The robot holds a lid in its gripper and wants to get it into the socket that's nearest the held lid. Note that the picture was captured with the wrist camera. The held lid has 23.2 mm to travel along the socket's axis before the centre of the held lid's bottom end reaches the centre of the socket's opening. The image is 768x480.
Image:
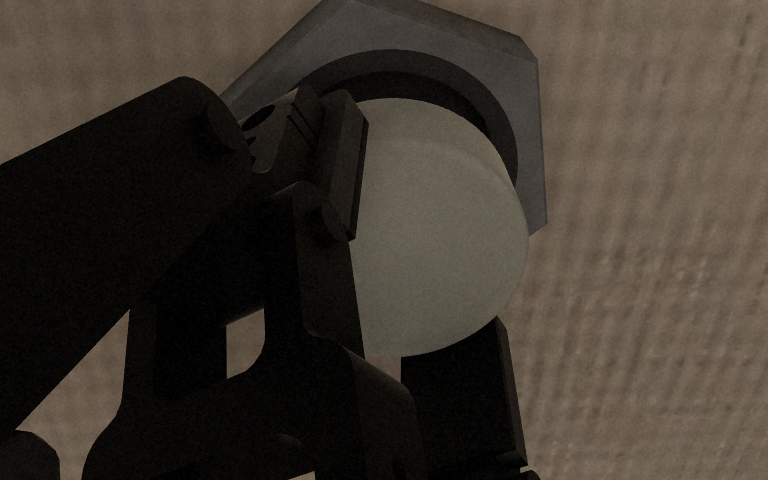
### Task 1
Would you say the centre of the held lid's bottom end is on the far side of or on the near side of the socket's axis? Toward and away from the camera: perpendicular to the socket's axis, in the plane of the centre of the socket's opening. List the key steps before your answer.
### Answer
Leading end at [389, 210], socket at [387, 178]
Gap along the axis ≈ 23.2 mm
Pushed straight in, it lands at [382, 160]
Its miss has a component of 18.8 px to the near side
Scale that way ≈ 3.74 px/mm
Offset = 18.8 / 3.74 = 5.0 mm
Answer: near side
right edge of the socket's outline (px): [498, 163]
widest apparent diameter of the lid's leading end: 243 px
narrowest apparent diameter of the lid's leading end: 205 px
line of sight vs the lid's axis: 32°
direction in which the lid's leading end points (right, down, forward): [-0.05, -0.57, 0.82]
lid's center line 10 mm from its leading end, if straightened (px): [393, 236]
